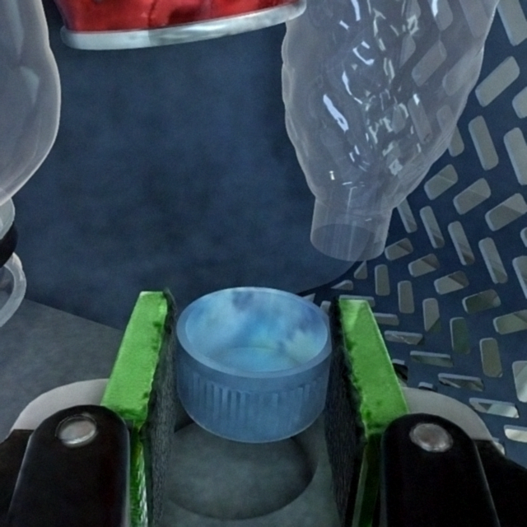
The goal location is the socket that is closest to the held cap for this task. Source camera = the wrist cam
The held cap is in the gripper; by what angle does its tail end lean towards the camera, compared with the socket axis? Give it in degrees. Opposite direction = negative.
-1
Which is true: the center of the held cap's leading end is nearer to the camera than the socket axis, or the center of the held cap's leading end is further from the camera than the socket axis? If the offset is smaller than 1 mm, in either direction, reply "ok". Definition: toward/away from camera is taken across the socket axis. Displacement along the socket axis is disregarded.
Further
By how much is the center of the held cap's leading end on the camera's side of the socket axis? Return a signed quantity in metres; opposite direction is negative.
-0.006
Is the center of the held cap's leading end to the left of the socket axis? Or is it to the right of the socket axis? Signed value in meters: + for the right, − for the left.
+0.003
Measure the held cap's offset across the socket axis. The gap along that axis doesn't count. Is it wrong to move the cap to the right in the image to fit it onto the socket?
Yes
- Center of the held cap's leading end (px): (252, 393)
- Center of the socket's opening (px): (232, 443)
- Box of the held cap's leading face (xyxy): [179, 349, 324, 447]
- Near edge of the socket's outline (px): (225, 520)
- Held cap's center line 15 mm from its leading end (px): (256, 332)
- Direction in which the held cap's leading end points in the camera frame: [-0.06, 0.88, 0.47]
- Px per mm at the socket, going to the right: 5.0
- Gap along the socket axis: 0.008 m
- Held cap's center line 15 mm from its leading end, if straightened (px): (256, 333)
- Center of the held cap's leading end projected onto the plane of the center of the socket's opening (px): (250, 422)
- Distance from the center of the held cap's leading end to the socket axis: 0.007 m
